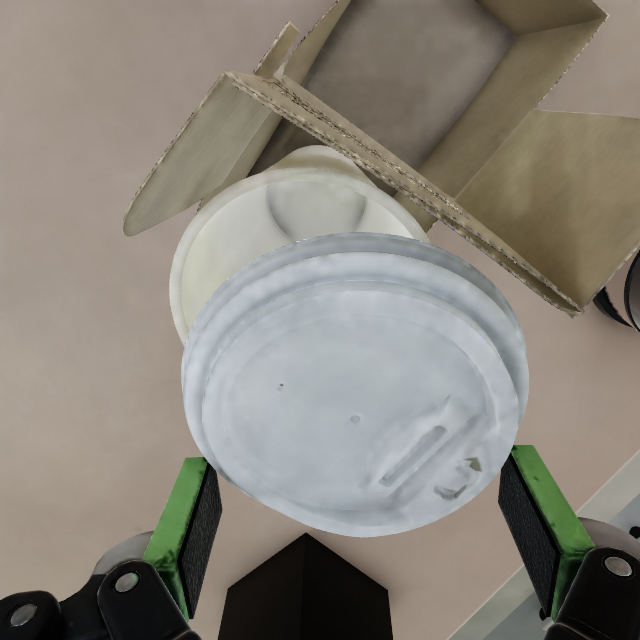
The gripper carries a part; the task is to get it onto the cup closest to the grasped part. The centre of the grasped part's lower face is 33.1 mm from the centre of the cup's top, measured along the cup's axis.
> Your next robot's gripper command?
Tilt the part's back end 5° to the near side, pivoting on its leading end. Shift the part 13 mm left and 9 mm to the near side. Then push it straight on.
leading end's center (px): (352, 392)
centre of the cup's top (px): (307, 309)
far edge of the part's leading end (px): (348, 504)
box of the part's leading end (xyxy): [182, 231, 526, 503]
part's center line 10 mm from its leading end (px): (354, 418)
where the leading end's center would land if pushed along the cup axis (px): (348, 334)
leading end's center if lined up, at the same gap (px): (302, 363)
